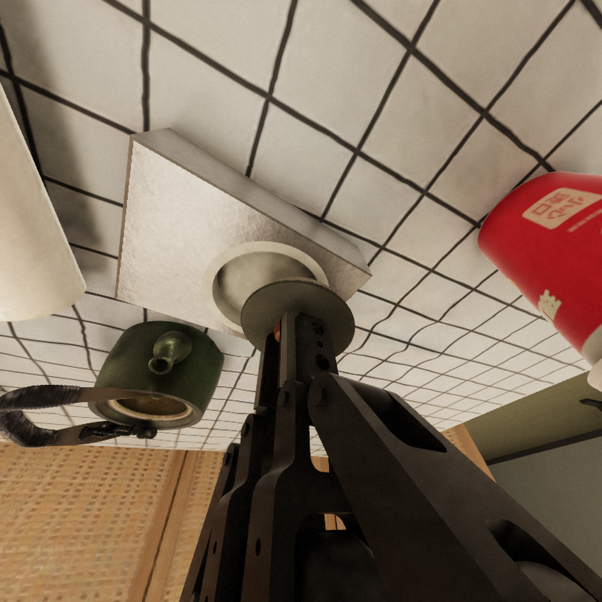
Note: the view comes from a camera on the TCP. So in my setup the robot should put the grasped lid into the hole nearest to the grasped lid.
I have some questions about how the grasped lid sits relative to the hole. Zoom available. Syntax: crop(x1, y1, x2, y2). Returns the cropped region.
crop(140, 180, 420, 460)
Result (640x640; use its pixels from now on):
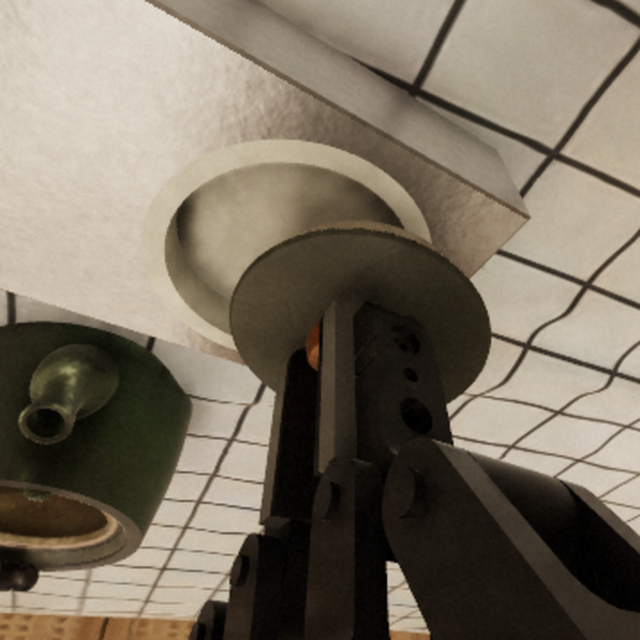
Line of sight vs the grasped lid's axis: 42°
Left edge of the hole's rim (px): (166, 269)
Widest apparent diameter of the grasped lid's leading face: 208 px
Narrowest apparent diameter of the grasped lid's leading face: 156 px
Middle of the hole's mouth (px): (291, 270)
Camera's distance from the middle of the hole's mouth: 12.8 cm

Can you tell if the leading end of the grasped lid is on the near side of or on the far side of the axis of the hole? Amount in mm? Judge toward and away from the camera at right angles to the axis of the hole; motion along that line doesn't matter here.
4.4 mm to the far side

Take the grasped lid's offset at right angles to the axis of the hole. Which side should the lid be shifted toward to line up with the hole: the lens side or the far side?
the lens side
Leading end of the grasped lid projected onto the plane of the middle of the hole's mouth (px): (361, 283)

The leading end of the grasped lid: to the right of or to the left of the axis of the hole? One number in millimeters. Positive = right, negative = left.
18.3

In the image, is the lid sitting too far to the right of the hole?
Yes
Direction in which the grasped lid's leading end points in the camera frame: [0.10, -0.61, 0.79]

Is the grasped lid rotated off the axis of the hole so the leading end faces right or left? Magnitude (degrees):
9° right
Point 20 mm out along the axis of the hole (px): (286, 329)
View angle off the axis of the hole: 42°

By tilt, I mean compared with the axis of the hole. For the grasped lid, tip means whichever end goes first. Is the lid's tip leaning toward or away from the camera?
It's leaning away from the camera.
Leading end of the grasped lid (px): (363, 306)
